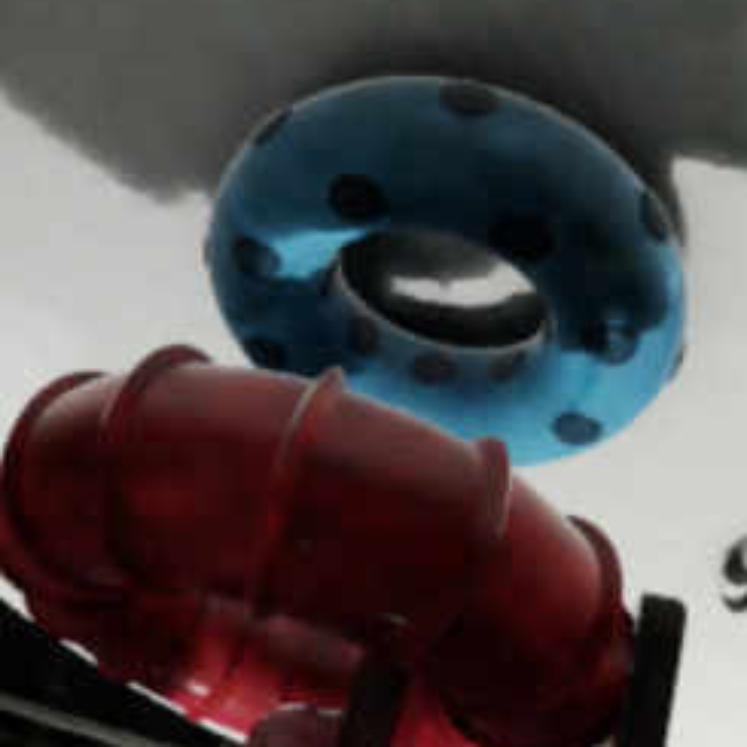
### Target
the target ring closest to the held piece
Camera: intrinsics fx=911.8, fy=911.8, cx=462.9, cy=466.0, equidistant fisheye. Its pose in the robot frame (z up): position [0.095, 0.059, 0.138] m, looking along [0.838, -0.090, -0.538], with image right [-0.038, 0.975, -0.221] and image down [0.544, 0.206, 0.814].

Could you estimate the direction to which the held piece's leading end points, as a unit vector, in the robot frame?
[0.00, 0.02, -1.00]
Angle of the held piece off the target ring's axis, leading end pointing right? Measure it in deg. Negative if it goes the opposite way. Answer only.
1.1
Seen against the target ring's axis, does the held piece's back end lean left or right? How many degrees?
Left, 1.1°
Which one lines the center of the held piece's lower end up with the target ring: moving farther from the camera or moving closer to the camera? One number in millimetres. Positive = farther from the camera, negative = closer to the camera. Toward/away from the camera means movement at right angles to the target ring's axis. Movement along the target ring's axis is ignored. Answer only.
9.2
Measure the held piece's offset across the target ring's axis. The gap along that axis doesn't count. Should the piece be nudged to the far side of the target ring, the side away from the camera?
Yes
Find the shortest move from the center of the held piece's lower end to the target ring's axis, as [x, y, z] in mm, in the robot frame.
[10.0, 2.8, 0.0]
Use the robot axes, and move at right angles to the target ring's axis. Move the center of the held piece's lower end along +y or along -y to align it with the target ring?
+y
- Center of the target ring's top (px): (421, 352)
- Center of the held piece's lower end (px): (331, 526)
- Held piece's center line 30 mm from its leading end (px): (267, 703)
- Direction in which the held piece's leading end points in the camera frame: [0.24, -0.81, 0.54]
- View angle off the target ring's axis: 51.4°
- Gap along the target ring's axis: 45.5 mm
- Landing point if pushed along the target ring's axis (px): (406, 314)
